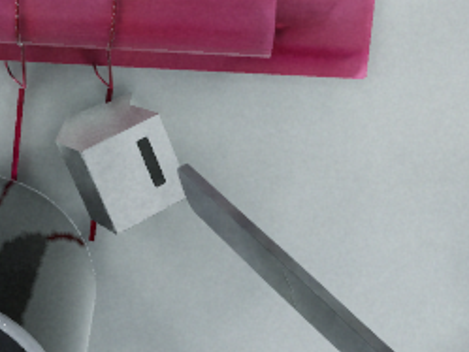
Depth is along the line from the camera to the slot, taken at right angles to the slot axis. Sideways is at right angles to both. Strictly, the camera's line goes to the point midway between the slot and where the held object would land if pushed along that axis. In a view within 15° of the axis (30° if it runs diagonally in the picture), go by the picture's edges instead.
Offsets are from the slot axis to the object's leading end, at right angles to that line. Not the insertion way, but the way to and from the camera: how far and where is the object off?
1 mm too close to the camera
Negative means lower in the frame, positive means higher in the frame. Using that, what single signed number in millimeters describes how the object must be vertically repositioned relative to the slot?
+2 mm
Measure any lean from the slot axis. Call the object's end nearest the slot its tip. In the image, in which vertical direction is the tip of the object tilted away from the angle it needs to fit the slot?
Up
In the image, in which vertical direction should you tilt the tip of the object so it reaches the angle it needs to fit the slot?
Down
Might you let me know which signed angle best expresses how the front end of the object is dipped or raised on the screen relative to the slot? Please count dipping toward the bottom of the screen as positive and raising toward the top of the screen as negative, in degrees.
-9°
